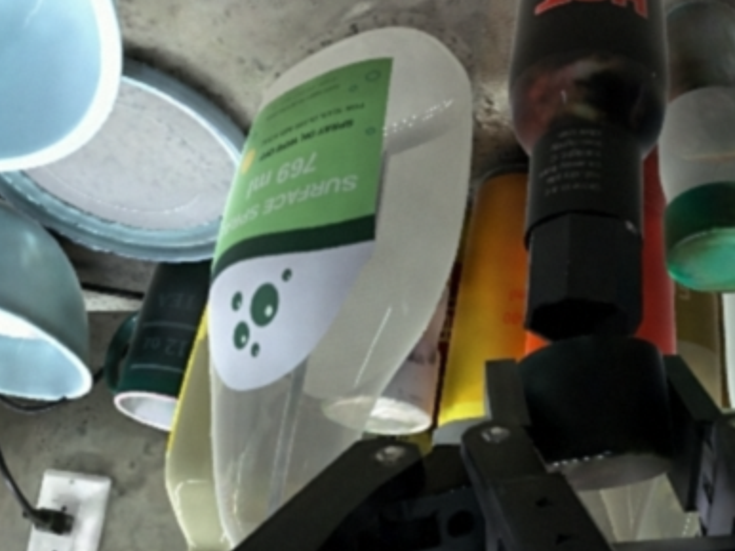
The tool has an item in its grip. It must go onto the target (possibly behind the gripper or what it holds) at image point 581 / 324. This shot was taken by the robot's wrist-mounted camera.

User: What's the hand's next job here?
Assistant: Tilt the item's back end 9 deg to the left, pivoting on its leading end. Shift the item 1.8 mm to the left and 1.7 mm further from the camera. Then push it straight on.
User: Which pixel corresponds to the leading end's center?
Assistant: (587, 365)
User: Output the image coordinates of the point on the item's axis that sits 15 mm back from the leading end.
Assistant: (595, 428)
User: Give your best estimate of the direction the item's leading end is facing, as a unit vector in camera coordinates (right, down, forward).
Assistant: [-0.05, -0.93, 0.36]
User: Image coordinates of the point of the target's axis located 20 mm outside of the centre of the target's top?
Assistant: (578, 404)
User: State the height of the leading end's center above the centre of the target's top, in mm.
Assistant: 11.1 mm
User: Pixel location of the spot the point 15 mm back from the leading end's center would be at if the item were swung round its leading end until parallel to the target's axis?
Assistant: (585, 428)
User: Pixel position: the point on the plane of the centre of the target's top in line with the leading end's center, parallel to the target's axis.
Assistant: (589, 321)
